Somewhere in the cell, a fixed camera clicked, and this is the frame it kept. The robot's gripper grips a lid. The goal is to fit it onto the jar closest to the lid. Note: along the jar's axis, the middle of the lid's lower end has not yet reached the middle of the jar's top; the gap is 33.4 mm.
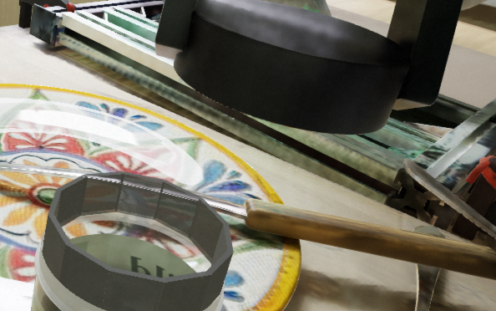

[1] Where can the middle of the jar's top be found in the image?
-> [140, 219]
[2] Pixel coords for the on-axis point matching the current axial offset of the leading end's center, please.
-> [170, 93]
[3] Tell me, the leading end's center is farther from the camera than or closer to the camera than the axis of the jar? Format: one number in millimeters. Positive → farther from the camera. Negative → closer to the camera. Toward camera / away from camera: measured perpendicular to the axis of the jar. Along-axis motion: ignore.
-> 22.8
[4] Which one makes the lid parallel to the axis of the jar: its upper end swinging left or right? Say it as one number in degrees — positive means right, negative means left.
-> -1
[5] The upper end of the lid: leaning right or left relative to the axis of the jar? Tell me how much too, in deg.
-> 1° right
